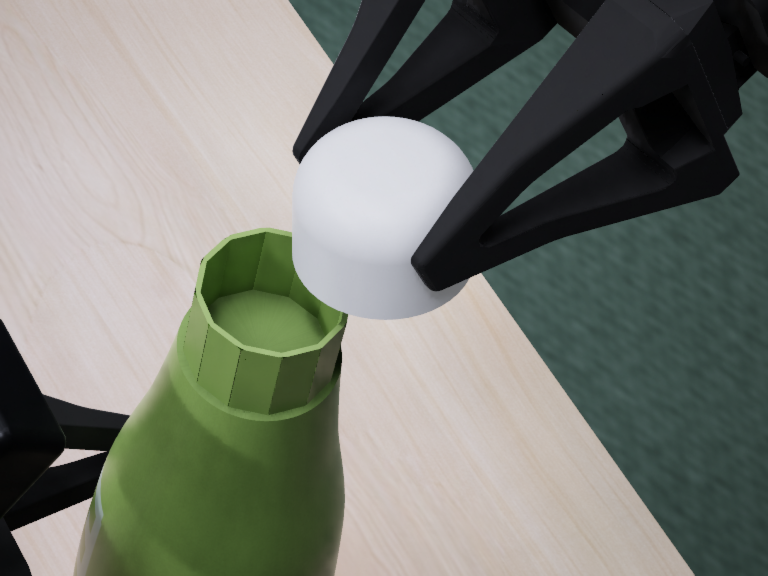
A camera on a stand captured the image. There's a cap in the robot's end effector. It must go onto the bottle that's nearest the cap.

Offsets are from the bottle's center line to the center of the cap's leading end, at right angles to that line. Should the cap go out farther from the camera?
No

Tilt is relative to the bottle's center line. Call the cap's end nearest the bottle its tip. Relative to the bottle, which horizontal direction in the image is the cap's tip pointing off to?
Right

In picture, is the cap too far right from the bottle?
Yes

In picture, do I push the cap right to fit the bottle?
No

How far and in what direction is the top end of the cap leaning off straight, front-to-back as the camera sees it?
6° away from the camera

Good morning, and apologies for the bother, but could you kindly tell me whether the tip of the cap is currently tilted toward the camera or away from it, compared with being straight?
Toward

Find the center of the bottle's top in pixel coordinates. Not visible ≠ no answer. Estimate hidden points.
(274, 290)

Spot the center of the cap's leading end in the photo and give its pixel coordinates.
(383, 253)

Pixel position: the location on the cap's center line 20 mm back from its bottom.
(385, 192)

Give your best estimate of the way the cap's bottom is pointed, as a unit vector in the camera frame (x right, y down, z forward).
[-0.02, 0.69, 0.72]

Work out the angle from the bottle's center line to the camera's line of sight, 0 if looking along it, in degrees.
36

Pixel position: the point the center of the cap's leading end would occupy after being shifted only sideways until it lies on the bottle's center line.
(279, 269)

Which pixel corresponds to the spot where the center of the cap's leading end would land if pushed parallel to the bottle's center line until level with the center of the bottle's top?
(377, 274)

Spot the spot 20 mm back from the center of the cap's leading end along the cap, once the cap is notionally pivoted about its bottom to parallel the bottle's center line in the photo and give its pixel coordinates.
(399, 202)
